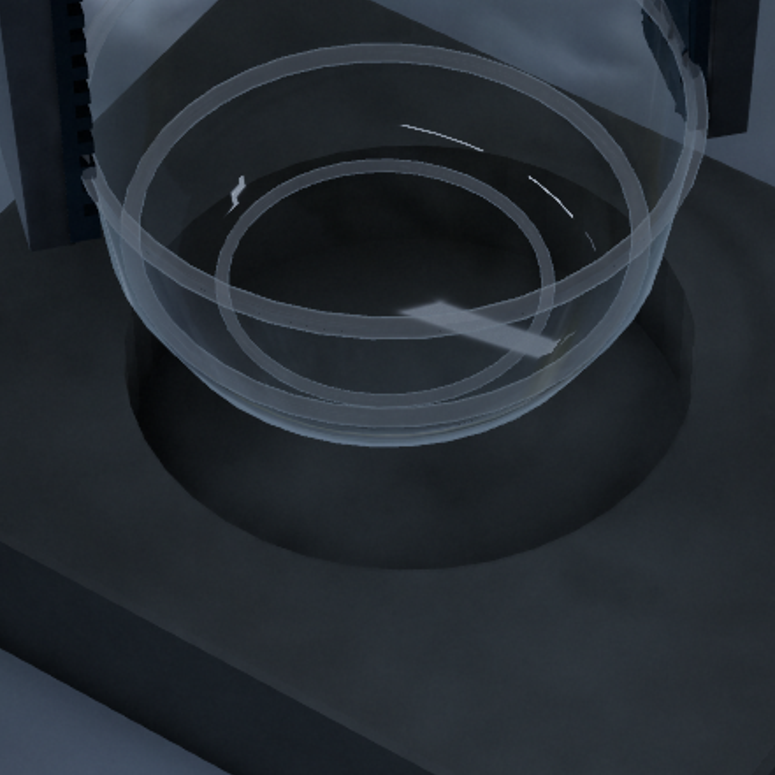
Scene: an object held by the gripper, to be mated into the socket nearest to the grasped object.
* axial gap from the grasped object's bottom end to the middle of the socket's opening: 2.3 mm
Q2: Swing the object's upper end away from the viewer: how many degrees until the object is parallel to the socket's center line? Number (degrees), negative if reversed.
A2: -1
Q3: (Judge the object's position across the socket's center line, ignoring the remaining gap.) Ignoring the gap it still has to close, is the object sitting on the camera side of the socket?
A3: No
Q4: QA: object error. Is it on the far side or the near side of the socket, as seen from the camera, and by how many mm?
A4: Far side, 8.8 mm
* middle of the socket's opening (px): (410, 348)
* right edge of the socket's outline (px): (697, 344)
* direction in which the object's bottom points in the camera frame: [-0.02, 0.65, 0.76]
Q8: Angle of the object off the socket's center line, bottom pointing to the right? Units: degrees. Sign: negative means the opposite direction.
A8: -1
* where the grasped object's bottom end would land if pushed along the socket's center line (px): (385, 300)
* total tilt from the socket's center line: 1°
